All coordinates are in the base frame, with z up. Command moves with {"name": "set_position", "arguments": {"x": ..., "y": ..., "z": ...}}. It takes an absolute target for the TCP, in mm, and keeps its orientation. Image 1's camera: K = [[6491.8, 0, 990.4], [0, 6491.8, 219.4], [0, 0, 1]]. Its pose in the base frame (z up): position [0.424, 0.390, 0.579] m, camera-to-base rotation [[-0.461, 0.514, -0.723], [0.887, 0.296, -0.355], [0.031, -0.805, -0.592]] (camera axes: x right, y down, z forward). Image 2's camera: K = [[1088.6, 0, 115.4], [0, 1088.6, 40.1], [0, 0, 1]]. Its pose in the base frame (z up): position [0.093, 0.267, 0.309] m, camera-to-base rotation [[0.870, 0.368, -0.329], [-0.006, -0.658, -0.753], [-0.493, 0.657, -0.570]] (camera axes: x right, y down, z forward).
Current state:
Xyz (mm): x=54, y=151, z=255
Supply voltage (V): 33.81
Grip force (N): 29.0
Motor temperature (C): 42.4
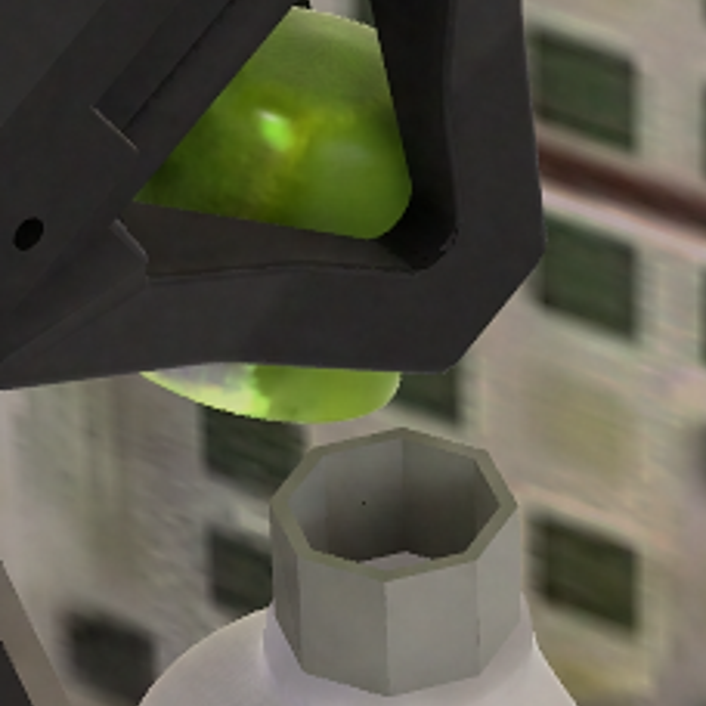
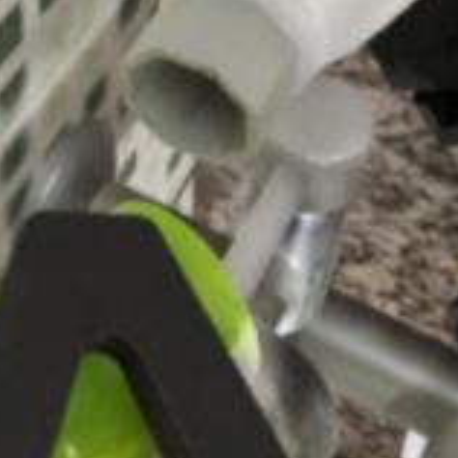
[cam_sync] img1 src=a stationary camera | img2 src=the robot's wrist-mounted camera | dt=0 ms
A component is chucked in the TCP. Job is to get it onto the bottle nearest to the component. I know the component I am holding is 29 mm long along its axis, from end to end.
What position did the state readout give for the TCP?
x=54, y=151, z=255
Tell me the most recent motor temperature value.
42.4 C
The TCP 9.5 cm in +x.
{"name": "set_position", "arguments": {"x": 149, "y": 151, "z": 255}}
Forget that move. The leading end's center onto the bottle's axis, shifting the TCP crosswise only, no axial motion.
{"name": "set_position", "arguments": {"x": 44, "y": 159, "z": 255}}
